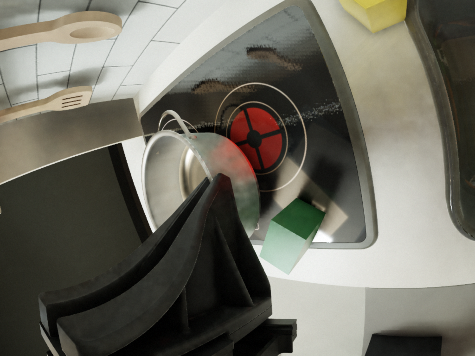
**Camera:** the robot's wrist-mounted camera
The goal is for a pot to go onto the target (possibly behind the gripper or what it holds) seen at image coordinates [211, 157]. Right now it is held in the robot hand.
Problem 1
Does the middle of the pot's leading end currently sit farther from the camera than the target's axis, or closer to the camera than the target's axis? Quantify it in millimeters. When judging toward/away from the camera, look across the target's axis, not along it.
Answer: 2 mm closer

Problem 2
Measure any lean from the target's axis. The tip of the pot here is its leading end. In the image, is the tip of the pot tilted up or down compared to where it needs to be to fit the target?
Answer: down

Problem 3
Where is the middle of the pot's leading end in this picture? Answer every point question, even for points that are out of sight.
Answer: (218, 189)

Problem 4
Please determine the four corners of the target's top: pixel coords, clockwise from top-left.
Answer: (139, 118), (297, 0), (367, 243), (176, 231)

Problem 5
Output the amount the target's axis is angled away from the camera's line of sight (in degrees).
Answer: 49

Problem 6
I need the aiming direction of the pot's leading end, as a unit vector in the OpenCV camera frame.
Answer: [0.67, -0.21, 0.71]

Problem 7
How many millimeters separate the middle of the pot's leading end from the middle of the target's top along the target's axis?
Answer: 9 mm

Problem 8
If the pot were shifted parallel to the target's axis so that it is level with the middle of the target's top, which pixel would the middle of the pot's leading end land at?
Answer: (224, 186)

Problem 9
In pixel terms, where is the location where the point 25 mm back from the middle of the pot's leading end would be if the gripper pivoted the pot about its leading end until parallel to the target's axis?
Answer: (198, 199)
